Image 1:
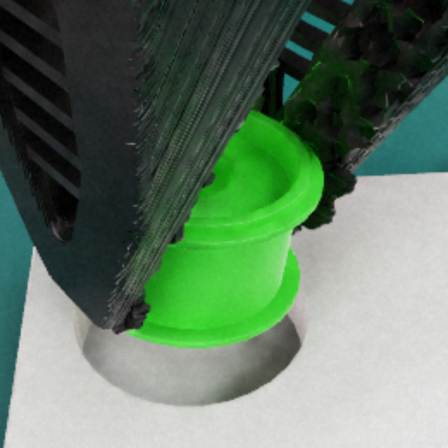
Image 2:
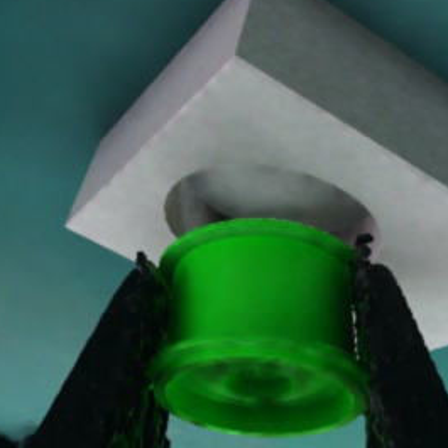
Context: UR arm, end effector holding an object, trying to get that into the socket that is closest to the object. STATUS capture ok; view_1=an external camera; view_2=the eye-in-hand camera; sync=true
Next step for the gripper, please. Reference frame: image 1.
Tilt the object's back end 6° left and 6° to the near side, pivoting on its leading end. Then slide it straight in.
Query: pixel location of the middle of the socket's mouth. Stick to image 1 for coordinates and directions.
x=188, y=307
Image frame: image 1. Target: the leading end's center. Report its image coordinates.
x=185, y=275
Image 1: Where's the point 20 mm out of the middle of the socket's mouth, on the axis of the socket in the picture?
x=184, y=219
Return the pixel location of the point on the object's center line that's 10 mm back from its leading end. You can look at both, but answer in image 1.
x=190, y=224
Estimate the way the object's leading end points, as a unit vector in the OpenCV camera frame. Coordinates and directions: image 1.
[0.01, 0.70, 0.71]
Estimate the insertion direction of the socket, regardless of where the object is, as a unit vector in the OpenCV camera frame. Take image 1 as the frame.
[0.12, 0.62, 0.77]
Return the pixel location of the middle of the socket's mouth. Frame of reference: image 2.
x=269, y=231
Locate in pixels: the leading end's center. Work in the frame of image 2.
x=261, y=270
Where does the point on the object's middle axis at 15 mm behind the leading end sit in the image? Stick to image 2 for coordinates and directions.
x=259, y=356
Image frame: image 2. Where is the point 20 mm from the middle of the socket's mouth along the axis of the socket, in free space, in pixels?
x=249, y=339
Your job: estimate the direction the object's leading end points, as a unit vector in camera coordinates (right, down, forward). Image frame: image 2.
[0.07, -0.73, 0.68]
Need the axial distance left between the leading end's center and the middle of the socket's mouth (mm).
7.8
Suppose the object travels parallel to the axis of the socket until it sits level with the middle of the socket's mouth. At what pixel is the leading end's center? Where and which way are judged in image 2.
x=268, y=231
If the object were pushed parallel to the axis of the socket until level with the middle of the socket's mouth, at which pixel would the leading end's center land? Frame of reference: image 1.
x=186, y=307
